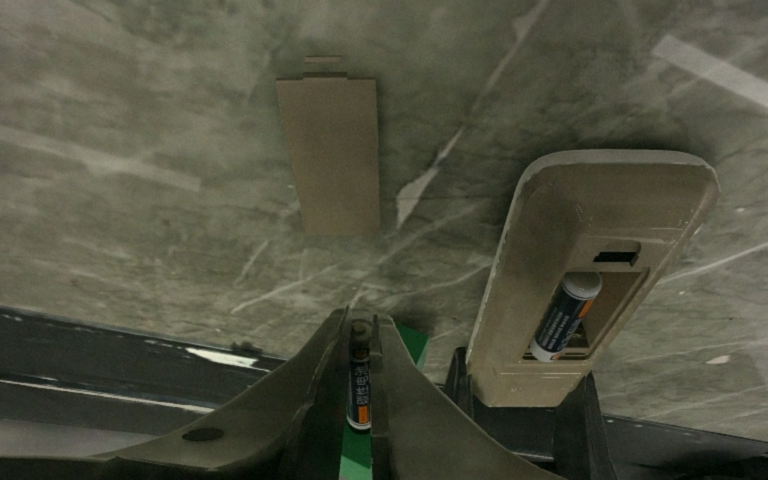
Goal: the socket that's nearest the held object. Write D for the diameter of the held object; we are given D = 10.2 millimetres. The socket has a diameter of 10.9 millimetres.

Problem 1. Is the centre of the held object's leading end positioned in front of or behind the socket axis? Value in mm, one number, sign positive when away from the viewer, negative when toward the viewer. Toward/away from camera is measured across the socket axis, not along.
-0.4
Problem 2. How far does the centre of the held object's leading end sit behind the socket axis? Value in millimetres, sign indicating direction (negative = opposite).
-0.4
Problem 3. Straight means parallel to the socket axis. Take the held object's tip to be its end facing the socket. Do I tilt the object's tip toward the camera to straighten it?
No.
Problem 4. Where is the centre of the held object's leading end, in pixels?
[362, 416]
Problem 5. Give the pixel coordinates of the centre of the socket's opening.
[362, 418]
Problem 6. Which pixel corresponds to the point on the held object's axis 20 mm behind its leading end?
[361, 379]
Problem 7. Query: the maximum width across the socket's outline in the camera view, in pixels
32
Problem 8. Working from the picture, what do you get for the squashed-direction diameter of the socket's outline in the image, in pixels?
31
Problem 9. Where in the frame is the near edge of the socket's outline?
[363, 434]
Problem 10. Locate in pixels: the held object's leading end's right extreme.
[377, 415]
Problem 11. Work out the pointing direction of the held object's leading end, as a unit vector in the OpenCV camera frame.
[-0.01, 0.79, 0.62]
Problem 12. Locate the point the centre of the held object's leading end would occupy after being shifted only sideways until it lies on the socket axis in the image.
[362, 415]
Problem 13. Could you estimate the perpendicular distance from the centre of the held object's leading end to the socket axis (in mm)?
0.4
